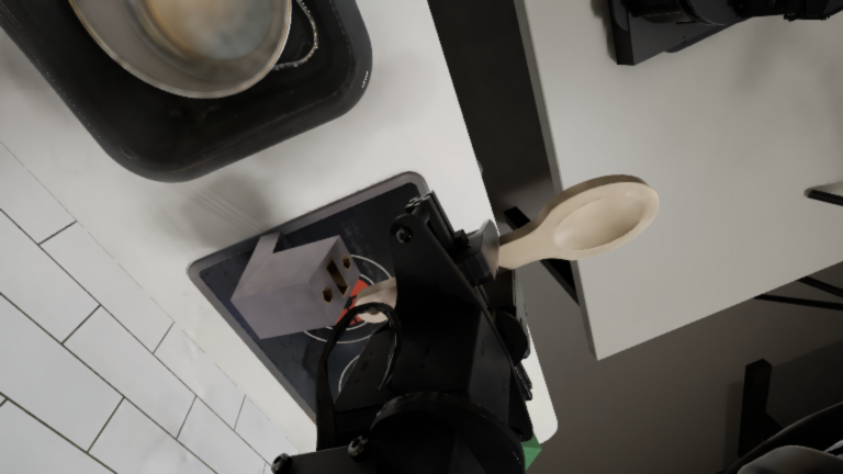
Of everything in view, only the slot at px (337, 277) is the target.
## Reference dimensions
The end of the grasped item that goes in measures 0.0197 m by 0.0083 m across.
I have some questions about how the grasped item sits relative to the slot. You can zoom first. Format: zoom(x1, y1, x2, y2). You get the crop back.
zoom(240, 220, 450, 430)
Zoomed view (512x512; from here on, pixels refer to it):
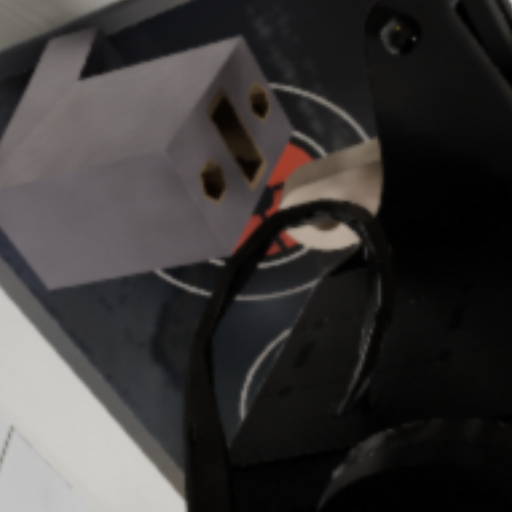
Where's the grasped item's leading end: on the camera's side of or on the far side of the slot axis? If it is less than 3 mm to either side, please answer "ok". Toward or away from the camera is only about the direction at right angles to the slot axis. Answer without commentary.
Camera's side
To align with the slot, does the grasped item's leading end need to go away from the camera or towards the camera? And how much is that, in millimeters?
7 mm away
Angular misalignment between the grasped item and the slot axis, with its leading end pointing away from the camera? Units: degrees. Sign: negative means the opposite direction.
-1
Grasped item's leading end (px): (288, 219)
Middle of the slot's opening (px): (237, 139)
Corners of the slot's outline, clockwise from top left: (224, 94), (263, 160), (250, 183), (210, 116)
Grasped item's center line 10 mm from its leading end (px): (326, 205)
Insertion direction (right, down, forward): [-0.92, 0.23, 0.32]
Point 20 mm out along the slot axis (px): (311, 122)
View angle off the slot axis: 58°
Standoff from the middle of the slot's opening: 13 mm
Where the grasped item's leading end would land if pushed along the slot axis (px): (237, 229)
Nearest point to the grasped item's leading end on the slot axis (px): (286, 127)
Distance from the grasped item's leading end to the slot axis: 22 mm
